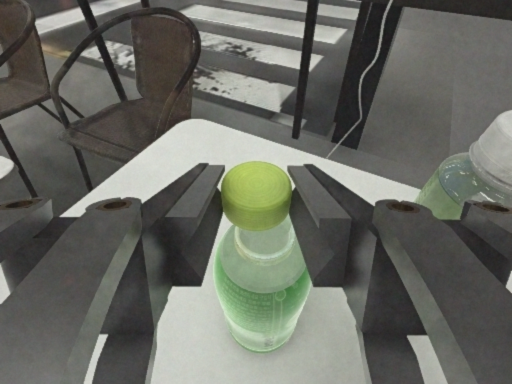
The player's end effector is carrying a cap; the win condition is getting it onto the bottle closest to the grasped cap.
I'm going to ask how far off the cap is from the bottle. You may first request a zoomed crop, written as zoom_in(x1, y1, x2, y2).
zoom_in(210, 160, 320, 270)
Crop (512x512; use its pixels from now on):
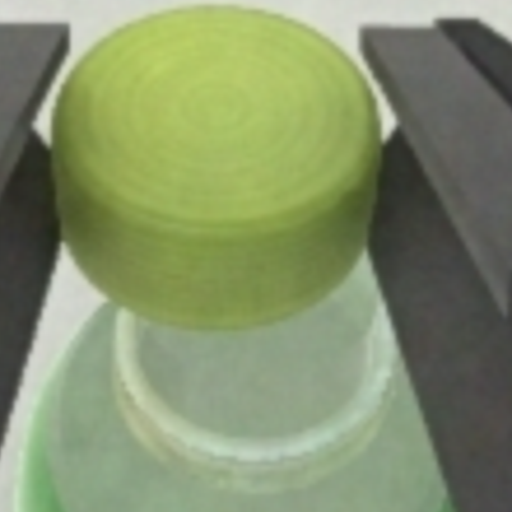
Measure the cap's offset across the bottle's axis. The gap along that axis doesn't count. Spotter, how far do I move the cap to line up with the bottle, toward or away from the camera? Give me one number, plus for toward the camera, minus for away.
+2.0 mm
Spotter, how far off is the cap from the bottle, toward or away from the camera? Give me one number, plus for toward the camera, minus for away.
-2.0 mm
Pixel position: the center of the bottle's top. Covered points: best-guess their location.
(256, 270)
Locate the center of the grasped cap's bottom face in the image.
(215, 200)
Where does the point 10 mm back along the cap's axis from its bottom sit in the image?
(216, 129)
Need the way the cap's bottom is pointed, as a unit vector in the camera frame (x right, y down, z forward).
[0.00, 0.68, 0.73]
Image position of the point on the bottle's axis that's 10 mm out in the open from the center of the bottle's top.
(259, 209)
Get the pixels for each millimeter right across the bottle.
9.9
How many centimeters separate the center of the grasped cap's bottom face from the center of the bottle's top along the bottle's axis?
0.88 cm
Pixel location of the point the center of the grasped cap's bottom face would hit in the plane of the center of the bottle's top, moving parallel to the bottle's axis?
(215, 254)
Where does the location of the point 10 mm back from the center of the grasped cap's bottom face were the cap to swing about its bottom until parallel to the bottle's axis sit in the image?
(215, 131)
